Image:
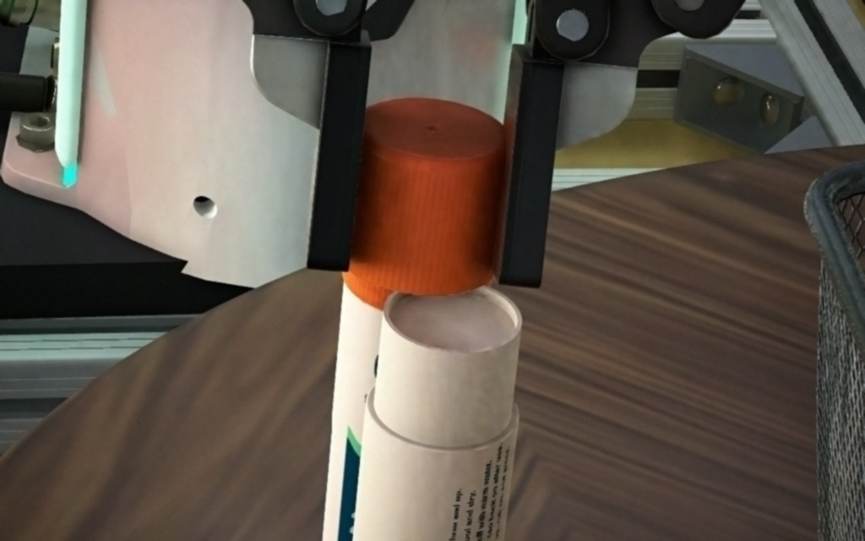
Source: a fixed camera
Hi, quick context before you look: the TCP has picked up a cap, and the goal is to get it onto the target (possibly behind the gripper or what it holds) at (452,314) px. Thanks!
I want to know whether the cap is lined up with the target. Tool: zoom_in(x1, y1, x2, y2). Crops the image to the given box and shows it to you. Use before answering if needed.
zoom_in(260, 70, 700, 510)
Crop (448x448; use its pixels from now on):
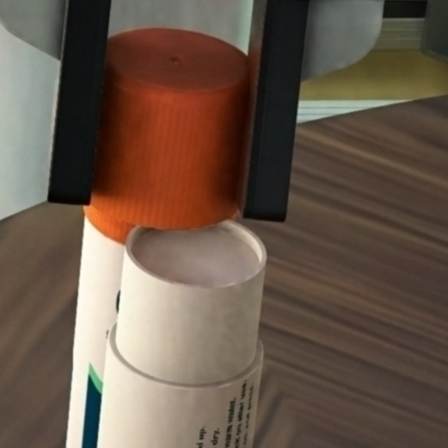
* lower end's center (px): [158, 191]
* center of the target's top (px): [196, 249]
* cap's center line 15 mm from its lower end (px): [169, 111]
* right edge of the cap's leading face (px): [240, 202]
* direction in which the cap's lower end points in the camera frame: [-0.12, 0.89, 0.45]
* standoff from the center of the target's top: 10.2 mm
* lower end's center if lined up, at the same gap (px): [201, 197]
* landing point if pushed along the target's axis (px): [153, 243]

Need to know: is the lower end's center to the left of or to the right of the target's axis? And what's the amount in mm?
left, 7.2 mm

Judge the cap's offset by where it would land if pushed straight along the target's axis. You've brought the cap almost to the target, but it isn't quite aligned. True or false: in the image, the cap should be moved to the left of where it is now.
False

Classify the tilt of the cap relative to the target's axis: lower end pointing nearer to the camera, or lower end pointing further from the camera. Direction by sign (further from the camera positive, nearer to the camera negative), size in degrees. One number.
-4

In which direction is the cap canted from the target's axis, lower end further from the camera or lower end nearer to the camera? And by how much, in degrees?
nearer, 4°

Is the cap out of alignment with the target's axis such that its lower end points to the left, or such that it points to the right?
left

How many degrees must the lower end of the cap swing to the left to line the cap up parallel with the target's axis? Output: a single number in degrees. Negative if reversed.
-2

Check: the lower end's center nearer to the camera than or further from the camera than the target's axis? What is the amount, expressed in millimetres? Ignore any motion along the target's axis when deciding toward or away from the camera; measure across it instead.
further, 0.3 mm
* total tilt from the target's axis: 4°
